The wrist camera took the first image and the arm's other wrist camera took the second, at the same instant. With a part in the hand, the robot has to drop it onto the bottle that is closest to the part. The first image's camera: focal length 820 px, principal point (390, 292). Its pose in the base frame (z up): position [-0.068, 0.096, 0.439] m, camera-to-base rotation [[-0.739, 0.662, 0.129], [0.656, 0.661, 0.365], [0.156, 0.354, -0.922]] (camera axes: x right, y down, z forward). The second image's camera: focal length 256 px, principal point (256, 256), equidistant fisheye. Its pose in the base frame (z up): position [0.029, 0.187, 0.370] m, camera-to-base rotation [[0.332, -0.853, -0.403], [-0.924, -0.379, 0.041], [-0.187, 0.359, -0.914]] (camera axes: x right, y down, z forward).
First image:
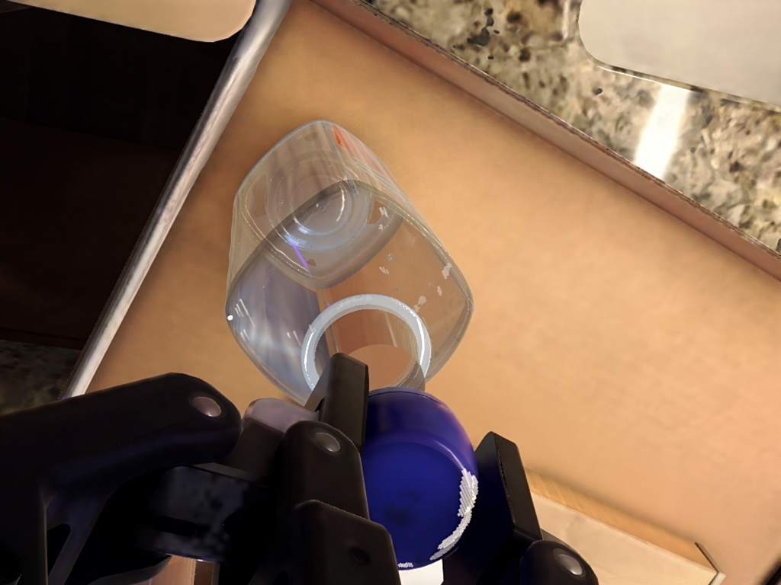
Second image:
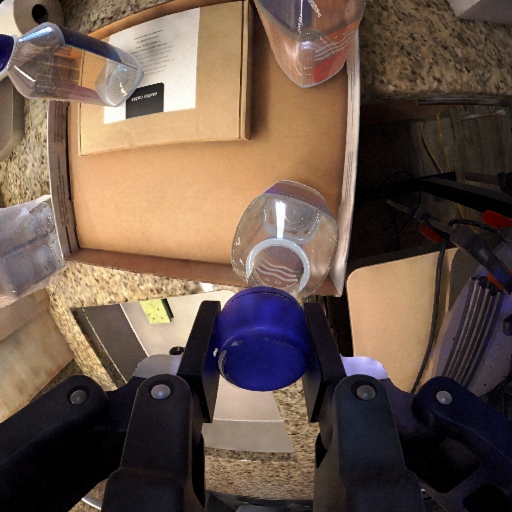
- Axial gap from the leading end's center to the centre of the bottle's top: 26.6 mm
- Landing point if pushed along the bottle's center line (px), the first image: (376, 391)
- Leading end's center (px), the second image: (262, 320)
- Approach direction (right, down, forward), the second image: [0.19, -0.36, 0.91]
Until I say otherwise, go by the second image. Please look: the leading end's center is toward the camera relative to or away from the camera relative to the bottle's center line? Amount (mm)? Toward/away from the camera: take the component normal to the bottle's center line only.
Toward, 0.4 mm
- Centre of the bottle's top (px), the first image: (376, 389)
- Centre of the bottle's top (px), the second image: (272, 286)
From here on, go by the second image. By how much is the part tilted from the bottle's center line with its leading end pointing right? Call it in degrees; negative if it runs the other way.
-9
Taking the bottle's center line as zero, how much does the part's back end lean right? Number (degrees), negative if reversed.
9
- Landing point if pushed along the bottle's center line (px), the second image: (272, 285)
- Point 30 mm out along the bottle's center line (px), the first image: (398, 459)
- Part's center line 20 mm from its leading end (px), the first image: (400, 500)
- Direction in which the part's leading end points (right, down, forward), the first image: [-0.04, -0.24, 0.97]
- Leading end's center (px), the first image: (395, 452)
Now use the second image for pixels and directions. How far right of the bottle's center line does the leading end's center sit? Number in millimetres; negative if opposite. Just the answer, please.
-0.4
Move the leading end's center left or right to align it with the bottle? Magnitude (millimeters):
Right, 0.4 mm
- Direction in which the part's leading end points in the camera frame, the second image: [0.03, -0.41, 0.91]
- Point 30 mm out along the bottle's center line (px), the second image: (261, 327)
